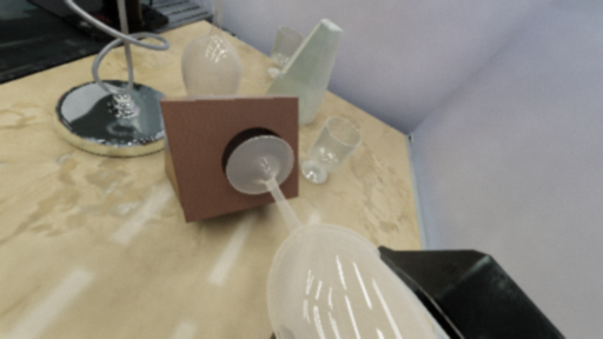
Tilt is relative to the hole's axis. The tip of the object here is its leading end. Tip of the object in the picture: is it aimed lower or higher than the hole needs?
higher
